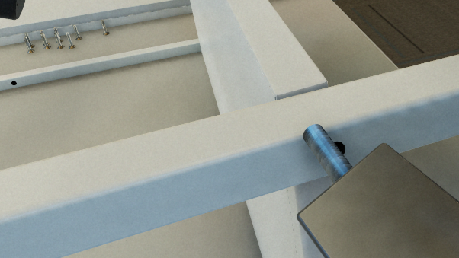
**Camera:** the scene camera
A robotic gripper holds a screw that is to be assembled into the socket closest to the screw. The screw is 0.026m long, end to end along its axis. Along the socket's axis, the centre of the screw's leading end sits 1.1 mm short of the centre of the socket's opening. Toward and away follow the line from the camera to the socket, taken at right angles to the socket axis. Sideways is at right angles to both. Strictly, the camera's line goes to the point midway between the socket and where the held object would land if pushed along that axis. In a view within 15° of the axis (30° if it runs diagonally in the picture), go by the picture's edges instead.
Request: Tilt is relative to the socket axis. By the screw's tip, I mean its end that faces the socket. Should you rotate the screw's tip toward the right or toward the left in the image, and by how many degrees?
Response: Toward the right, 4°
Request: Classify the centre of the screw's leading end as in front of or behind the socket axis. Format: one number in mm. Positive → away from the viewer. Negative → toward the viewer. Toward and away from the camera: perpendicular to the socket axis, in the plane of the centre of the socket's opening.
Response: -9.9
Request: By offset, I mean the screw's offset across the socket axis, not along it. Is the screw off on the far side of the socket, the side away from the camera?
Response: No
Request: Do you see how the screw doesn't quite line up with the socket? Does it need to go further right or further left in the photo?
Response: It needs to go further right.
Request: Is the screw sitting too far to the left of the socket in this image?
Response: Yes
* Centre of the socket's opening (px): [332, 152]
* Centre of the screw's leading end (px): [312, 131]
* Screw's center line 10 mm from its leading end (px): [333, 161]
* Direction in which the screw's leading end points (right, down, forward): [-0.40, -0.40, 0.82]
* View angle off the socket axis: 47°
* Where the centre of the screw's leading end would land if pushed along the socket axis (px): [310, 128]
